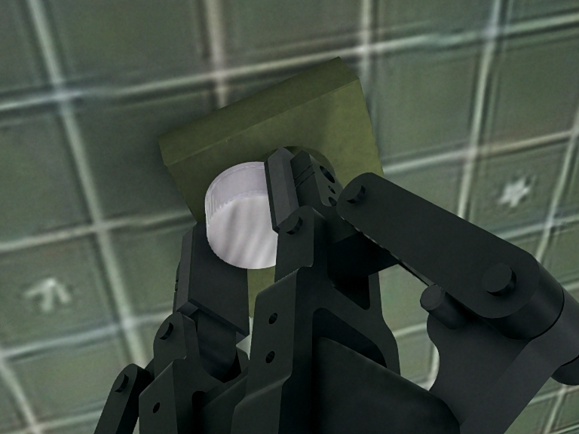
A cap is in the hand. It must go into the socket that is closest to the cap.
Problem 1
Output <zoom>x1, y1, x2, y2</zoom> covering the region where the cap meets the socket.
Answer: <zoom>120, 50, 410, 340</zoom>
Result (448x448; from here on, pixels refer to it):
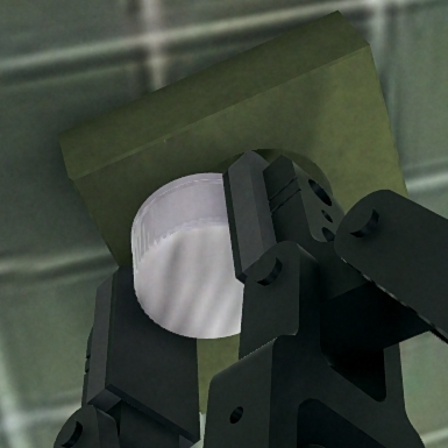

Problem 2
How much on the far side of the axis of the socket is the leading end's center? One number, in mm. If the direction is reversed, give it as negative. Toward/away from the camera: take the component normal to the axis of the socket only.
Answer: -4

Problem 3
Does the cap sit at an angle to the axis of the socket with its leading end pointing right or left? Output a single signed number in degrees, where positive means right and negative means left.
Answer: +9

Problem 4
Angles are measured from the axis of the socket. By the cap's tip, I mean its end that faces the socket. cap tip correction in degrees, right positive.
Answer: -9
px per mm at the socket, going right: 4.6
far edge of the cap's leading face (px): (231, 285)
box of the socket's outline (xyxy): [176, 148, 333, 285]
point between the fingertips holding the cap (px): (208, 261)
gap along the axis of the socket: 3 mm
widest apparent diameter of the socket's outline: 164 px
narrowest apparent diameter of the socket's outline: 128 px
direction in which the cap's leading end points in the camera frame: [-0.14, -0.63, 0.77]
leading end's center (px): (206, 234)
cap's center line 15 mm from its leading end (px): (213, 280)
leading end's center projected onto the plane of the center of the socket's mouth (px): (203, 227)
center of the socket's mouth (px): (256, 220)
